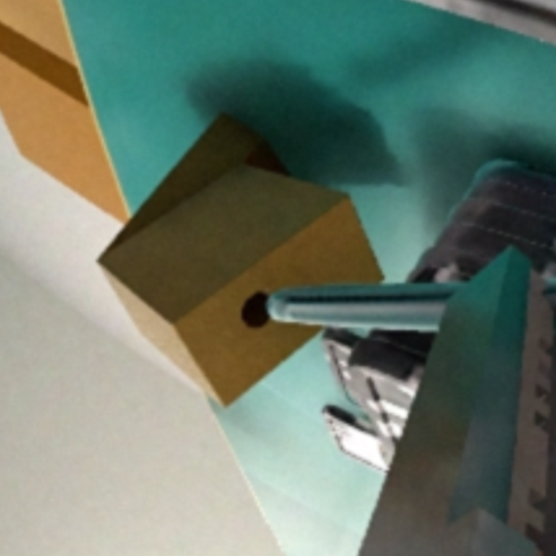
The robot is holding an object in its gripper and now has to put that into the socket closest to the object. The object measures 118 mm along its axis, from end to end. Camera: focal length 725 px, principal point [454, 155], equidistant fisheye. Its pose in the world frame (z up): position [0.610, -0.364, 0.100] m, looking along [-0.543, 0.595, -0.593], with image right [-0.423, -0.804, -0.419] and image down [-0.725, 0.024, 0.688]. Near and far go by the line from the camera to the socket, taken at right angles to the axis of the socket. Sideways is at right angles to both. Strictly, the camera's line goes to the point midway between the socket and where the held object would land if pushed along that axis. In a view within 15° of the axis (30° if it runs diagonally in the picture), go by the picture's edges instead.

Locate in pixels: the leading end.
[277, 302]
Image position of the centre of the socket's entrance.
[258, 308]
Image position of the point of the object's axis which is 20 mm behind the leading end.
[335, 304]
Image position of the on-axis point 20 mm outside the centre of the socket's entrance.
[311, 338]
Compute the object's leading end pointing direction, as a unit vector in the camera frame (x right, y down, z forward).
[-0.69, 0.15, 0.71]
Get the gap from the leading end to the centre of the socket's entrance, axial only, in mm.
10.2
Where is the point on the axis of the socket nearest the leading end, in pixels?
[284, 323]
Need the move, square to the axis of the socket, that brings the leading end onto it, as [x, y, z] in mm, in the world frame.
[-4.4, 0.4, 1.8]
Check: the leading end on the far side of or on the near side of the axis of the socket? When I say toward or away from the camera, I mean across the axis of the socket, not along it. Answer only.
near side
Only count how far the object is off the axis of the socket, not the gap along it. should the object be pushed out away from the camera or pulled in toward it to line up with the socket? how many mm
pushed out away from the camera, 3.8 mm
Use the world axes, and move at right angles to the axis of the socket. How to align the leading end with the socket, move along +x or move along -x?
-x
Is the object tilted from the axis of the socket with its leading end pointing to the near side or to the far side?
far side
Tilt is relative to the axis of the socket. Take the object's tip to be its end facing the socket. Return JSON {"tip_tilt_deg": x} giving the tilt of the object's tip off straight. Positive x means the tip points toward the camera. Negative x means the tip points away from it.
{"tip_tilt_deg": -9}
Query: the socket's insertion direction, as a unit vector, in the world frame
[0.00, 0.98, -0.21]
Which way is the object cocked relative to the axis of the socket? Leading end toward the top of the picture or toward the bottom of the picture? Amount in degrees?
13° down
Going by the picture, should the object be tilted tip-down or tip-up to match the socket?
tip-up
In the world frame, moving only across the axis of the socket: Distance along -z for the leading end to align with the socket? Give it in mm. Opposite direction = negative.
-1.8
